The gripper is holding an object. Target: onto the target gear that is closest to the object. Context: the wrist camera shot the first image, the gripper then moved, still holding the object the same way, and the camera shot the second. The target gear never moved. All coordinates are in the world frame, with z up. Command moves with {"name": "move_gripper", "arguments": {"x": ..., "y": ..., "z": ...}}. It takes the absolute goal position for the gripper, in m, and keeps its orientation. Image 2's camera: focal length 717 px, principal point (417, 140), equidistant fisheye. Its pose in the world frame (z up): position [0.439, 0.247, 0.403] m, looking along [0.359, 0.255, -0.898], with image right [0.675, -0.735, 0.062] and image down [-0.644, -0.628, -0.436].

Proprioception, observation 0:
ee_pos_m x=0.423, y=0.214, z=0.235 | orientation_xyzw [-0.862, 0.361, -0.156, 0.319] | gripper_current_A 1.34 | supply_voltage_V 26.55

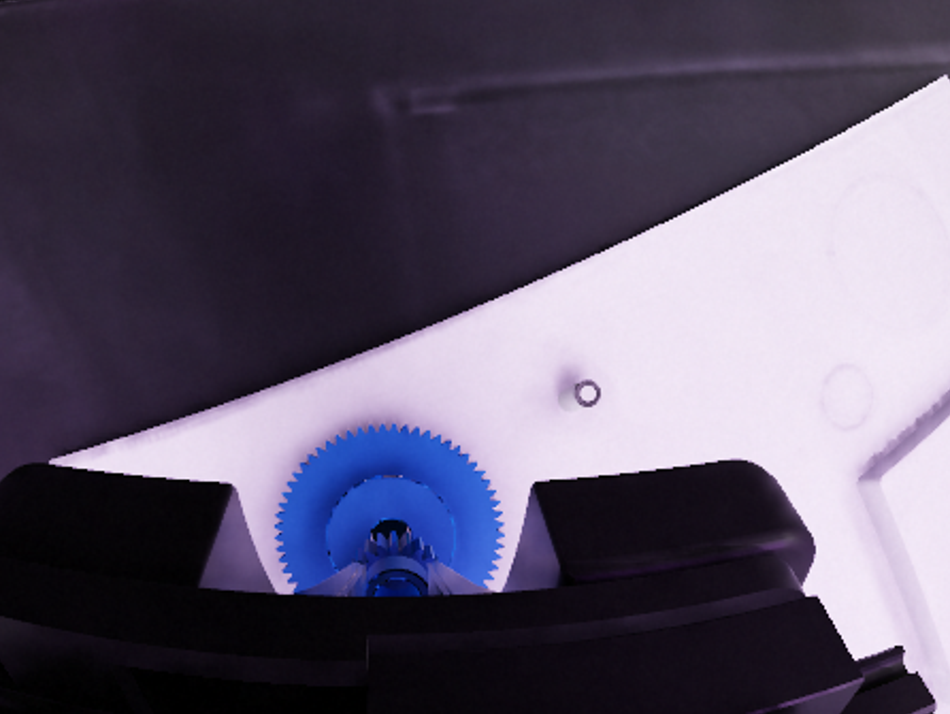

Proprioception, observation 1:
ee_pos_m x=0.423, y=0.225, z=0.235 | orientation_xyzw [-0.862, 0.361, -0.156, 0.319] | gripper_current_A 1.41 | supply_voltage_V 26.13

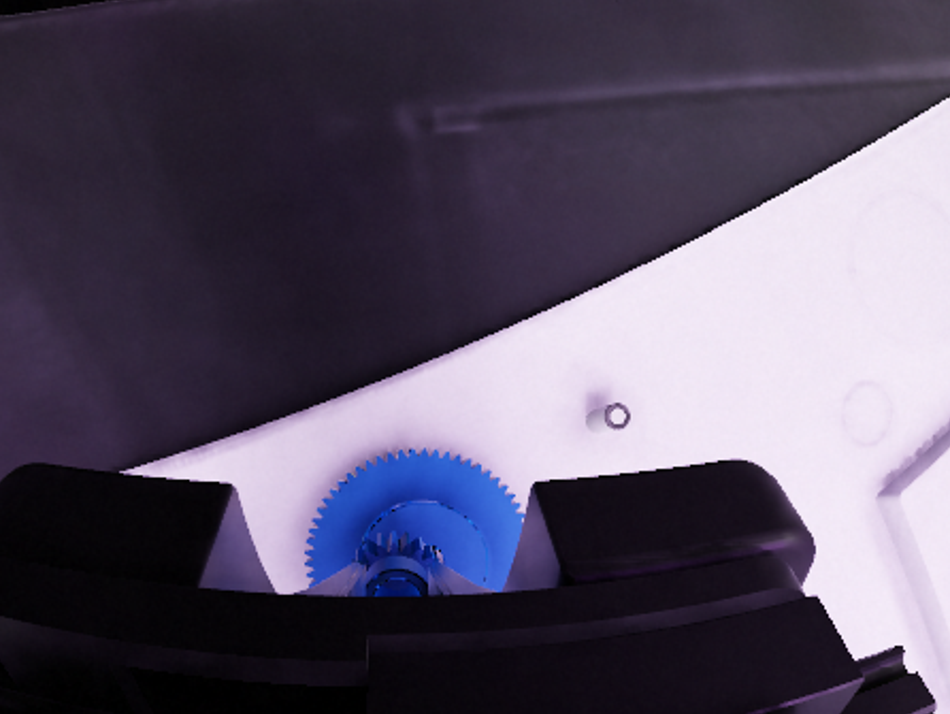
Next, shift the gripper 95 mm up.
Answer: {"name": "move_gripper", "arguments": {"x": 0.423, "y": 0.225, "z": 0.330}}
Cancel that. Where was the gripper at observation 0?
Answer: x=0.423, y=0.214, z=0.235
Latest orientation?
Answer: [-0.862, 0.361, -0.156, 0.319]
